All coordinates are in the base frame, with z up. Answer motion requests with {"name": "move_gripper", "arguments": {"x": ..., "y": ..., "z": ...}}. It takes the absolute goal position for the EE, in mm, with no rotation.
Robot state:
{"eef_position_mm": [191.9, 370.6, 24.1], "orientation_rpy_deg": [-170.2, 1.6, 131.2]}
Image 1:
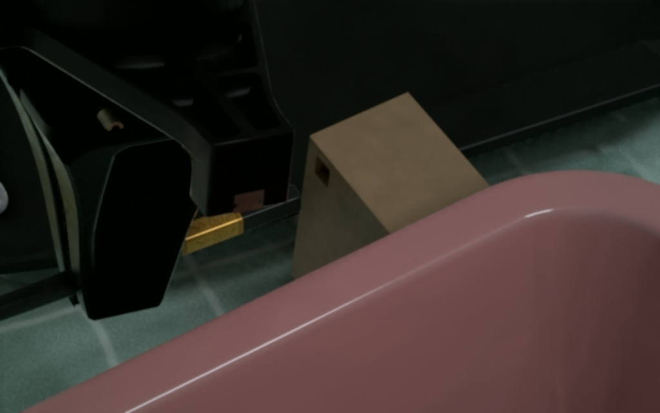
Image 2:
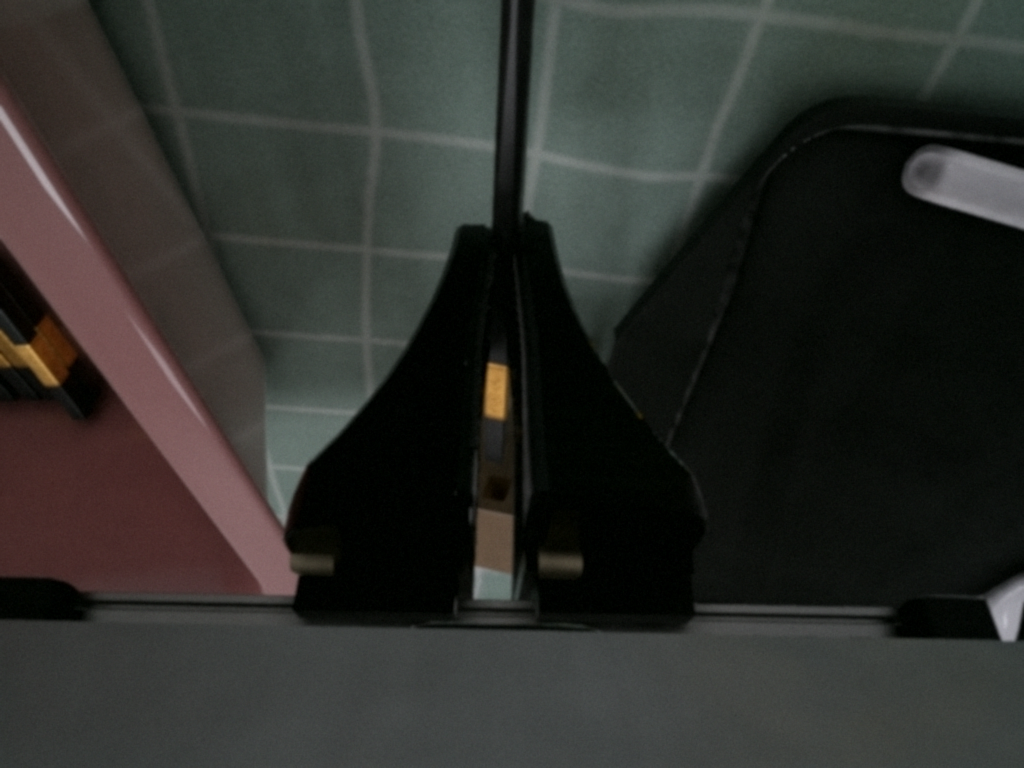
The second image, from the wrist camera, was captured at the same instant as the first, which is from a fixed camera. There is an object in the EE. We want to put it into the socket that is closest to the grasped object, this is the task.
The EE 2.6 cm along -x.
{"name": "move_gripper", "arguments": {"x": 165.9, "y": 370.6, "z": 24.1}}
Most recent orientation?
[-170.2, 1.6, 131.2]
